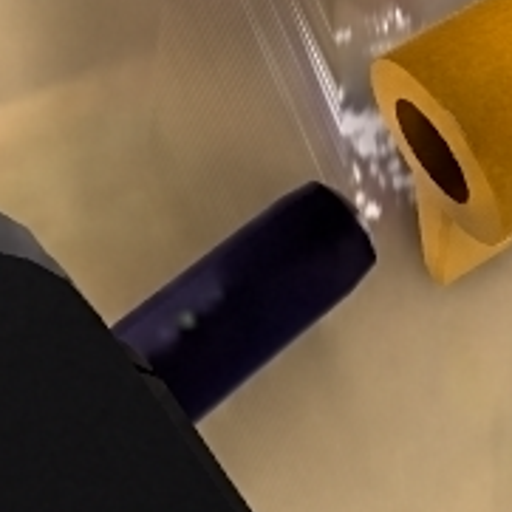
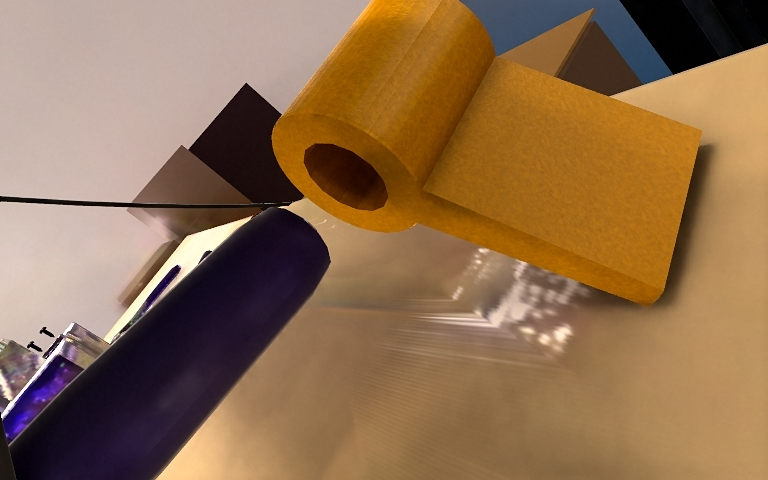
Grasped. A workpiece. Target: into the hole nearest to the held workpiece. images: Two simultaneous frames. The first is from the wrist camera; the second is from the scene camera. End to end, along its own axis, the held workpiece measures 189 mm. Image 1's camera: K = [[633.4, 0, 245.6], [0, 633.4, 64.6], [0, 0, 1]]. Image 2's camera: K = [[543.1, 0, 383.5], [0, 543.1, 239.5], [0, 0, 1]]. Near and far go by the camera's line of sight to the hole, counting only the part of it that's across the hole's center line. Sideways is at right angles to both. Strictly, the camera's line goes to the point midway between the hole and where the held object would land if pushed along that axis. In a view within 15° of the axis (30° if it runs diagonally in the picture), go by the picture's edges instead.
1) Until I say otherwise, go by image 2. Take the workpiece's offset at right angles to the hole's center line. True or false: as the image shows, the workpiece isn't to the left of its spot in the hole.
False
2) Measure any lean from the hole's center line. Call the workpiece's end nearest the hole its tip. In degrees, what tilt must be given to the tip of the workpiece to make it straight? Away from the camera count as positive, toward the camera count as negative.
-6.7°
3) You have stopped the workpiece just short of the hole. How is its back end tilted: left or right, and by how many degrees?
Left, 8.3°
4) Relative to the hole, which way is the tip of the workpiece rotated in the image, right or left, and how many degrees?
Right, 8.3 degrees
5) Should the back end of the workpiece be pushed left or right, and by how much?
Right, 8.3°
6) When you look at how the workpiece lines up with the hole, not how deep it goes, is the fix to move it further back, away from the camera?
Yes
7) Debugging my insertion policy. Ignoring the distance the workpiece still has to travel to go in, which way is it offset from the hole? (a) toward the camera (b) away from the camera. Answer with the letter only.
a
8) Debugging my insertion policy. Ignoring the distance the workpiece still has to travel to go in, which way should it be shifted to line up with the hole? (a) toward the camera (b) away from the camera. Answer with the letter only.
b
